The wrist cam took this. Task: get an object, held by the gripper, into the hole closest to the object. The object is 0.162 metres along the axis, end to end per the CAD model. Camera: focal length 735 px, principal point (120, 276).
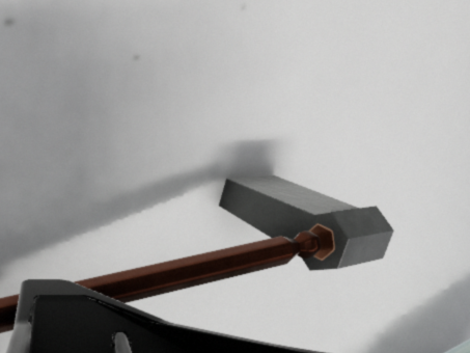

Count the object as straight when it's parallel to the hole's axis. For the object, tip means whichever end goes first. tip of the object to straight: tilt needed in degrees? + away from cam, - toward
+17°
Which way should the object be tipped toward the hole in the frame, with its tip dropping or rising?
dropping
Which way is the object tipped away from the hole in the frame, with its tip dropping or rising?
rising
